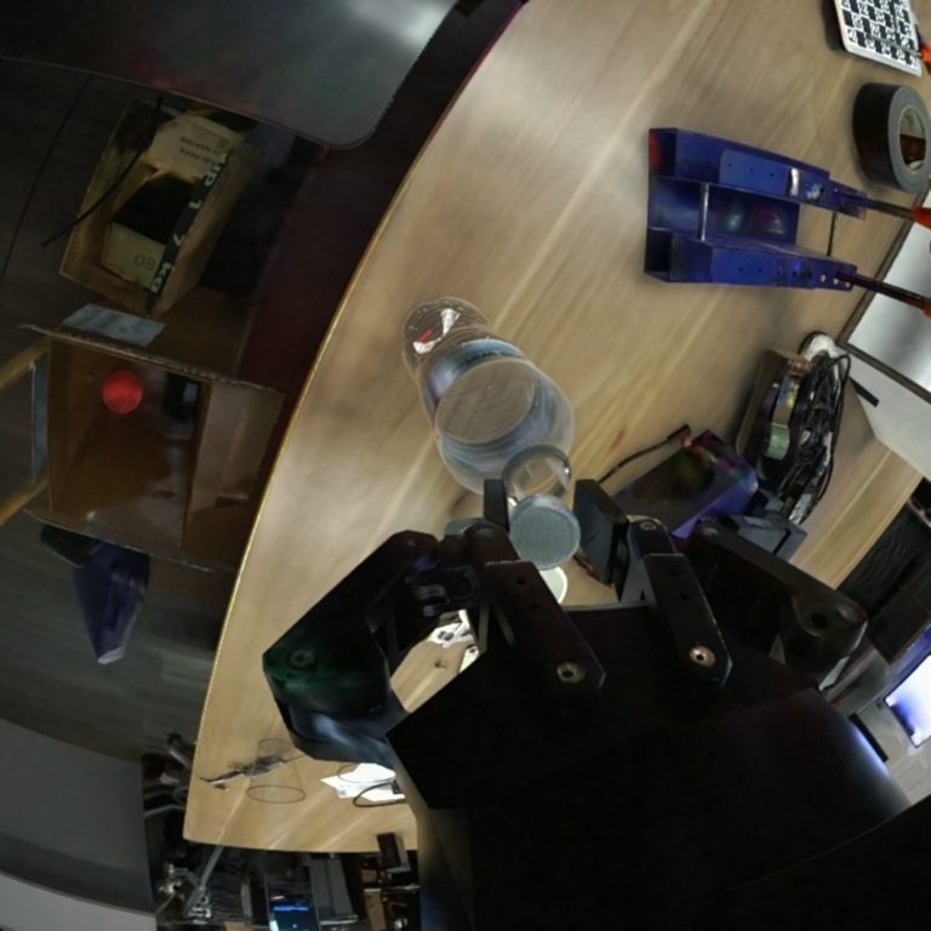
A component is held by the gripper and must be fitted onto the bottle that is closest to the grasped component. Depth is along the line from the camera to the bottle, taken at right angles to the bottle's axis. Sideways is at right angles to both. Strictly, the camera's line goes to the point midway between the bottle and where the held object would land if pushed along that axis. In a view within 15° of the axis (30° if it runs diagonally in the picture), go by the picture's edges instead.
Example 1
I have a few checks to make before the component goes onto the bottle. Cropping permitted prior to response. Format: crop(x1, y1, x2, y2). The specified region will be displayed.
crop(480, 420, 640, 580)
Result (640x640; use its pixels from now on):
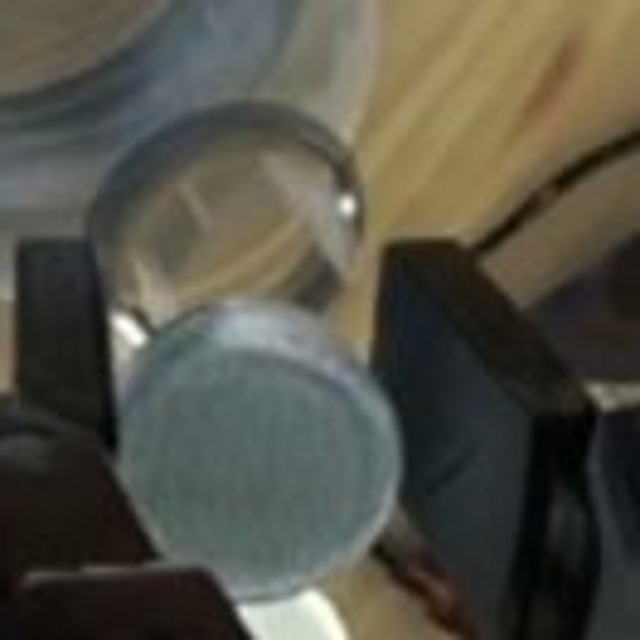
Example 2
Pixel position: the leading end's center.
(239, 430)
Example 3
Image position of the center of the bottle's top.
(263, 292)
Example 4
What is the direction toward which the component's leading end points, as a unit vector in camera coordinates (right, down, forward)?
[-0.05, -0.34, 0.94]
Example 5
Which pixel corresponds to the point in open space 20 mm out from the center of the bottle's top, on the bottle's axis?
(345, 428)
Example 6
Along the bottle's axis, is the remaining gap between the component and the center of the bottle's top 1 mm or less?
no
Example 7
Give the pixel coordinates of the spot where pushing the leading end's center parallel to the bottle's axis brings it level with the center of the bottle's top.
(196, 349)
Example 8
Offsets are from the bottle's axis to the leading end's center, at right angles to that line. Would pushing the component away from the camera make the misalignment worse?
Yes
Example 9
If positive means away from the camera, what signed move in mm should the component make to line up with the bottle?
-2 mm
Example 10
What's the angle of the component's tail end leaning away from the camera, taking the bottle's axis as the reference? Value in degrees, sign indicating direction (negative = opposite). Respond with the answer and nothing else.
-18
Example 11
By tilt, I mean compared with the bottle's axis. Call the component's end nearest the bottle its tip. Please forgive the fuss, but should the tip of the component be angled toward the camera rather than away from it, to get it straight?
Yes
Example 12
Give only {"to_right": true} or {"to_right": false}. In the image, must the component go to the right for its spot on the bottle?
{"to_right": true}
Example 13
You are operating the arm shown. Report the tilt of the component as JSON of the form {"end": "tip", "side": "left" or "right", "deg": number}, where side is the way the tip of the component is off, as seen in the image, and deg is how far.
{"end": "tip", "side": "right", "deg": 2}
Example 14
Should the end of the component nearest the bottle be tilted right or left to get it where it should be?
left
